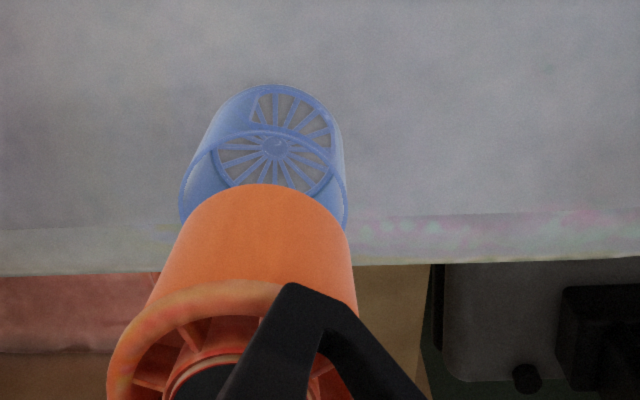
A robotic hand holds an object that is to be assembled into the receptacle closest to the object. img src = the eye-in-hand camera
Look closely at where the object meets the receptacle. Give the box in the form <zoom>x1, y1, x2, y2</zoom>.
<zoom>90, 30, 440, 380</zoom>
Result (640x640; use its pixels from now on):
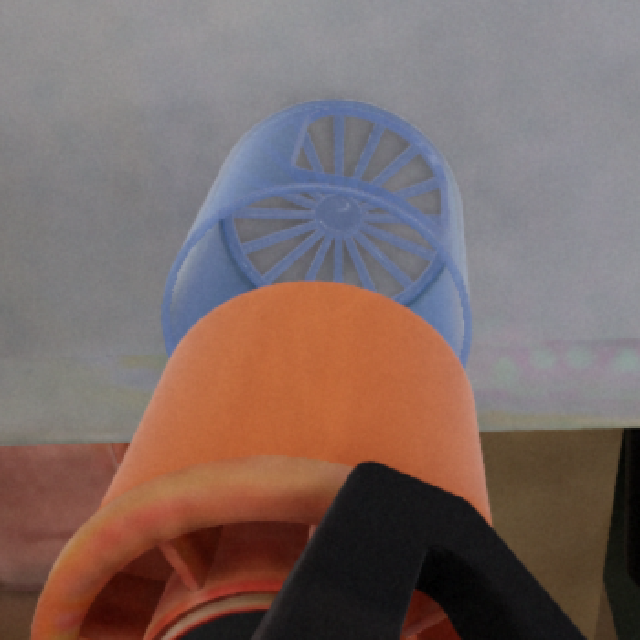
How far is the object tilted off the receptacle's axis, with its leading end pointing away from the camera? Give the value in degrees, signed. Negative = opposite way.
-1
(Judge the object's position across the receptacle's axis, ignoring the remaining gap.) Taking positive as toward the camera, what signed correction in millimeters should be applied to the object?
-1.6 mm
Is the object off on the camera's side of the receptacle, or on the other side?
the camera's side
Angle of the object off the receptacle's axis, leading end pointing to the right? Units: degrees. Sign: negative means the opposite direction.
-1
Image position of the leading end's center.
(317, 421)
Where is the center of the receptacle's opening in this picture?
(316, 329)
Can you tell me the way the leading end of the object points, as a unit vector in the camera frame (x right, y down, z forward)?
[0.00, -0.47, 0.88]
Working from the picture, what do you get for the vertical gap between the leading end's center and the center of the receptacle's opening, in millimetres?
32.4 mm
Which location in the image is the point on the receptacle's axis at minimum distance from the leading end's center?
(298, 427)
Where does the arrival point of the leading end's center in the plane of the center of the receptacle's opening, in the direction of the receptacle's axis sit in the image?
(333, 324)
